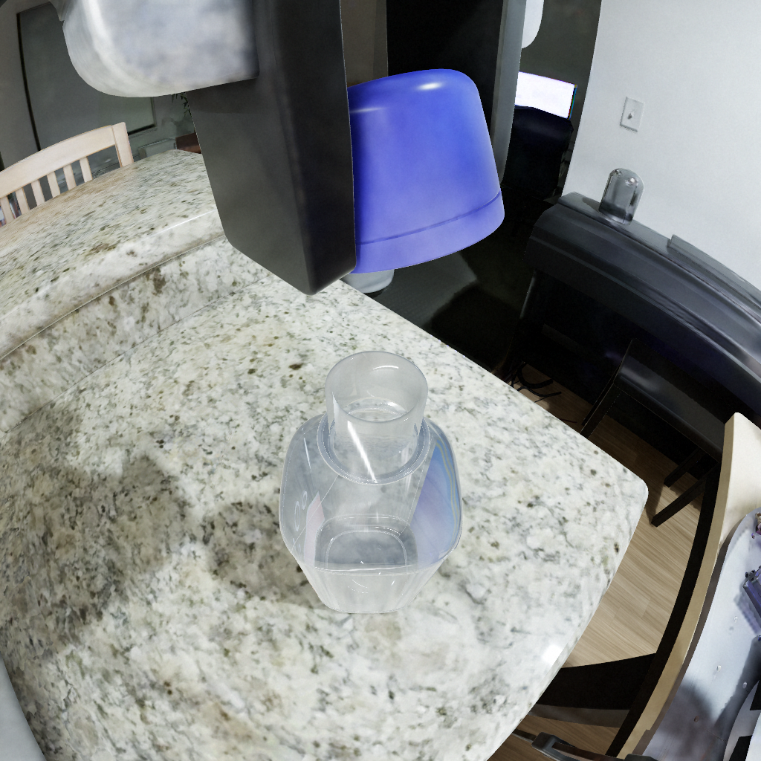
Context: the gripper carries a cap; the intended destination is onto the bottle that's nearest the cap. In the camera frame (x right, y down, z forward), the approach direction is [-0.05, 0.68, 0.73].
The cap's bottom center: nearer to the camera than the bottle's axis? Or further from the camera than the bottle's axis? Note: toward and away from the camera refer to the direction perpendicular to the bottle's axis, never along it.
Nearer
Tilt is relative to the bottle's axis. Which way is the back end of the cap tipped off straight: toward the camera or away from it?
The back end is tipped away from the camera.
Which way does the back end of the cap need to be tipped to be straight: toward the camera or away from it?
The back end needs to be tipped toward the camera.
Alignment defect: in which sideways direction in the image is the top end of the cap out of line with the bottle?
Left
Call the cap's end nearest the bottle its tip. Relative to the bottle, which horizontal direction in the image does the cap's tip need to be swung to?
Left
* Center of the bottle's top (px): [376, 385]
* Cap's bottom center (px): [405, 228]
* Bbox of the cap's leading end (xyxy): [312, 197, 504, 275]
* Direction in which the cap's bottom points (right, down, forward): [0.28, 0.73, 0.63]
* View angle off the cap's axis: 72°
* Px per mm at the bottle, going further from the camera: 3.1
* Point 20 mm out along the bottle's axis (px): [380, 320]
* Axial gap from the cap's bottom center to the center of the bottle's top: 43.6 mm
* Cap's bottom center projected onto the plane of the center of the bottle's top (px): [388, 406]
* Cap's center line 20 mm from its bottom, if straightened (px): [417, 100]
